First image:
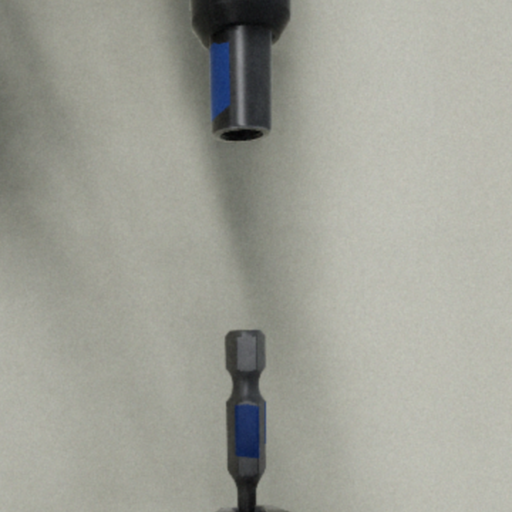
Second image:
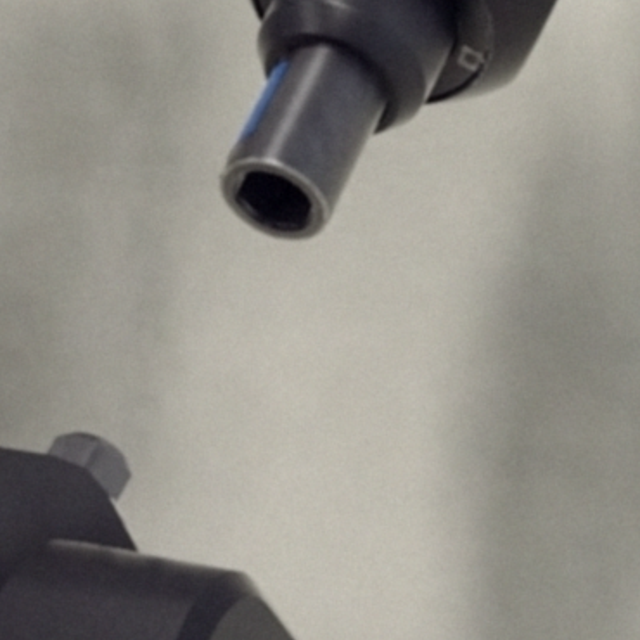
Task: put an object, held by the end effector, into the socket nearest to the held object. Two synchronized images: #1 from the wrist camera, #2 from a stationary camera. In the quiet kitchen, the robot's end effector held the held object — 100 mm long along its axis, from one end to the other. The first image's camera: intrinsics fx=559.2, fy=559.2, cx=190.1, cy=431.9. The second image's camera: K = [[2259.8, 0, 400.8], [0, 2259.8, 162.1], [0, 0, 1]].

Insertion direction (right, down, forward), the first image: [-0.03, -0.97, -0.25]
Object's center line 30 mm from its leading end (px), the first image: (246, 492)
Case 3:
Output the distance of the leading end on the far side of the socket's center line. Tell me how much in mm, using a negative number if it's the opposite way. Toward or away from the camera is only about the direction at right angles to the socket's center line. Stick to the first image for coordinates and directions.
-6
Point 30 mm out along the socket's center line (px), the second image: (133, 479)
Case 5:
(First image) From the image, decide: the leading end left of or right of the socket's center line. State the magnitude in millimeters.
0 mm
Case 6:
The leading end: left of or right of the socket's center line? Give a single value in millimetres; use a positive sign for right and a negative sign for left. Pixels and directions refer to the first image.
0
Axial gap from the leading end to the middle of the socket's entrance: 32 mm
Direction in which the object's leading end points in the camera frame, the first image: [-0.03, -0.98, -0.20]
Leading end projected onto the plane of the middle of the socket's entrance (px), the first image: (243, 125)
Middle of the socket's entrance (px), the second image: (273, 201)
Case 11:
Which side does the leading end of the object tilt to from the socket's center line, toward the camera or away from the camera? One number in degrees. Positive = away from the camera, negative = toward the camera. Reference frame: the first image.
+3
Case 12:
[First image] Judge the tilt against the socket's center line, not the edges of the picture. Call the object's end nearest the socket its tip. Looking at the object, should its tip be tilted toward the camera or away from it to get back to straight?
toward
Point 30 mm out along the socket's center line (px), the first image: (243, 313)
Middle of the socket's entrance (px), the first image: (241, 135)
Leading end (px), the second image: (95, 455)
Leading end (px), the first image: (245, 329)
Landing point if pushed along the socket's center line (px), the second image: (254, 151)
